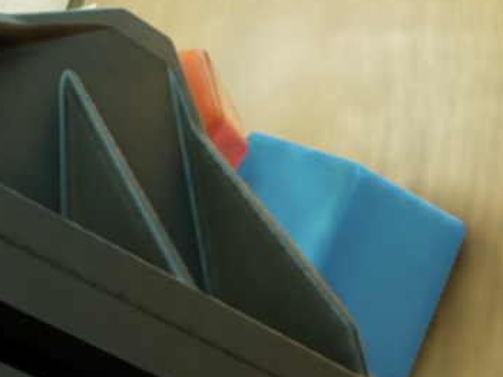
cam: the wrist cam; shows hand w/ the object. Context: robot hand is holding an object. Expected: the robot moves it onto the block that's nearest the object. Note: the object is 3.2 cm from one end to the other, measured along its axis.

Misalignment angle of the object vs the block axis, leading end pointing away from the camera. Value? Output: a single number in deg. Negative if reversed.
3.7

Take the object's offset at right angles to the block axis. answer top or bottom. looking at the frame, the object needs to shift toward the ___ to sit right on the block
bottom

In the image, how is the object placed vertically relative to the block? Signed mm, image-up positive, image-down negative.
+7.9 mm

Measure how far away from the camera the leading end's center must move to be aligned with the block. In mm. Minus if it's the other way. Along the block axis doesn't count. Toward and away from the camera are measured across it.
-12.2
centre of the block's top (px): (262, 224)
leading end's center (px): (216, 150)
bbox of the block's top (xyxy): [178, 125, 357, 345]

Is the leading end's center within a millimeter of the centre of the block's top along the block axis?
no
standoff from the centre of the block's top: 5.8 mm
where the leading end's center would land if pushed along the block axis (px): (239, 162)
